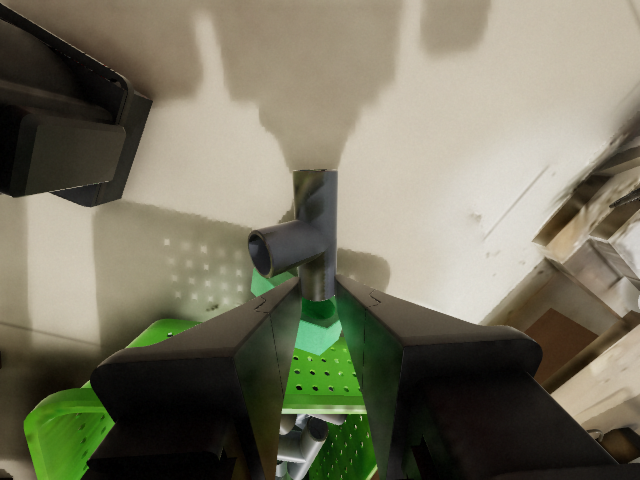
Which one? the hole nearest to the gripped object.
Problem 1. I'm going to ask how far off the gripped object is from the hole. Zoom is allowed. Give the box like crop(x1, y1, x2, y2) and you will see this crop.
crop(190, 140, 440, 390)
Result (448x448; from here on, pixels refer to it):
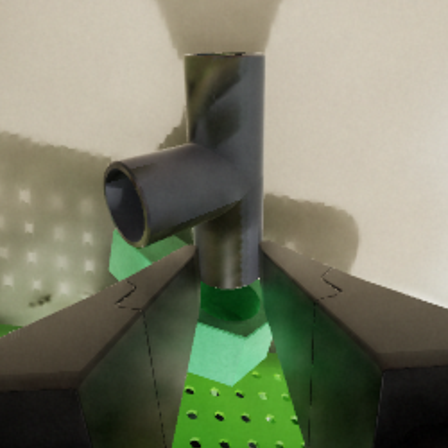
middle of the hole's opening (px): (227, 296)
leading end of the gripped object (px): (228, 269)
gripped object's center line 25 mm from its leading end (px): (227, 196)
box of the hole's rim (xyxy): [193, 275, 260, 321]
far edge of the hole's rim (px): (232, 277)
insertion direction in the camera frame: [-0.22, 0.91, 0.35]
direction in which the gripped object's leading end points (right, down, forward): [0.02, 0.94, 0.35]
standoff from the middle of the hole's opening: 11 mm
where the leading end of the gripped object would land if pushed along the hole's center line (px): (221, 296)
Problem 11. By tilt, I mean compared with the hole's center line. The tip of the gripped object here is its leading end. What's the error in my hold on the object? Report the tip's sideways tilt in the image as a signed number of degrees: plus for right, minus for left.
14°
